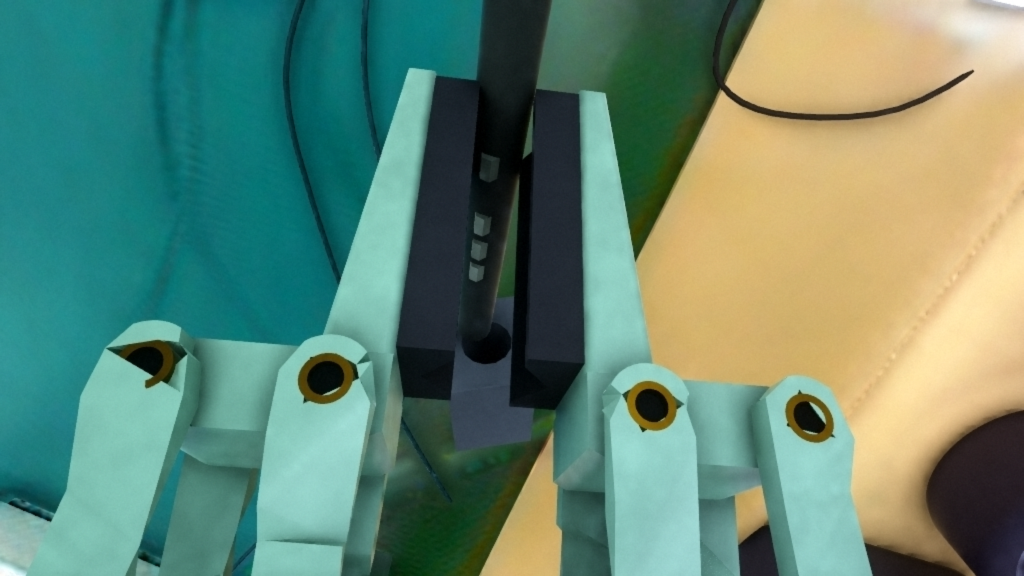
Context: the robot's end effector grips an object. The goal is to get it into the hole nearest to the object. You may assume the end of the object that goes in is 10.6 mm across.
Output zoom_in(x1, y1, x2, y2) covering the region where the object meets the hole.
zoom_in(400, 230, 550, 380)
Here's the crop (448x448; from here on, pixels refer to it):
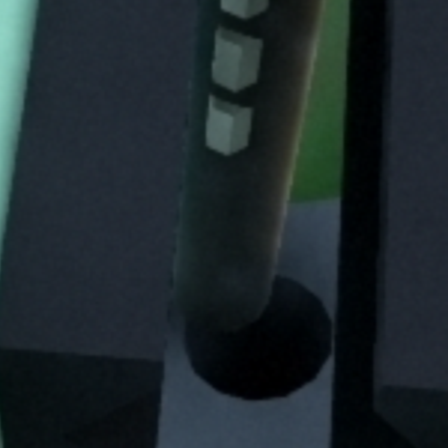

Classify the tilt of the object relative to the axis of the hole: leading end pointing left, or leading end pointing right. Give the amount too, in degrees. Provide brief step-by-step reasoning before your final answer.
Leading end at (219, 293)
30 mm back along its center line: (240, 136)
If it were straight, that would be at (207, 107)
The difference has a component of 31.5 px right
At about 11.24 px/mm, that's 31.5 / 11.24 = 2.8 mm
Its rear end leans asin(2.8 / 30) = 5° that way, so its leading end points left
So: 5 deg left

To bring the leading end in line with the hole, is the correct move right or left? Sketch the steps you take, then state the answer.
Leading end at (219, 293), hole at (258, 335)
Gap along the axis ≈ 0.8 mm
Pushed straight in, it lands at (219, 297)
Its miss has a component of 37.1 px left
Scale that way ≈ 9.73 px/mm
Offset = 37.1 / 9.73 = 3.8 mm
So: right

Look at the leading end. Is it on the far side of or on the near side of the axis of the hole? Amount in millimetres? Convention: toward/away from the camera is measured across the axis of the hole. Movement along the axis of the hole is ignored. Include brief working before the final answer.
Leading end at (219, 293), hole at (258, 335)
Gap along the axis ≈ 0.8 mm
Pushed straight in, it lands at (219, 297)
Its miss has a component of 39.3 px to the far side
Scale that way ≈ 8.16 px/mm
Offset = 39.3 / 8.16 = 4.8 mm
So: 4.8 mm to the far side

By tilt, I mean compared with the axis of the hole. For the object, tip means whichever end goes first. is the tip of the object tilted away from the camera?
yes

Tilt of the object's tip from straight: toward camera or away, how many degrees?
Away, 6°

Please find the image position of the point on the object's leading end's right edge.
(270, 293)

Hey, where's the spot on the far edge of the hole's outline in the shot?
(254, 272)

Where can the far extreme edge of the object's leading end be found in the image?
(217, 248)

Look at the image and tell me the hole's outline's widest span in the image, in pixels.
151

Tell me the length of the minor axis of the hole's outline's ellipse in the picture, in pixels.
126

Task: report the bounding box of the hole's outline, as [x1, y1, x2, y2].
[182, 272, 333, 400]

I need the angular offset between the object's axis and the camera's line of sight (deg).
28

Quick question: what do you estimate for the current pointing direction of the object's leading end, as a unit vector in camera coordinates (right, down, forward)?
[-0.12, 0.52, 0.84]

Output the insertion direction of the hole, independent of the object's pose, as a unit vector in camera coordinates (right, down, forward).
[-0.02, 0.61, 0.79]

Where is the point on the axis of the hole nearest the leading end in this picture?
(258, 331)
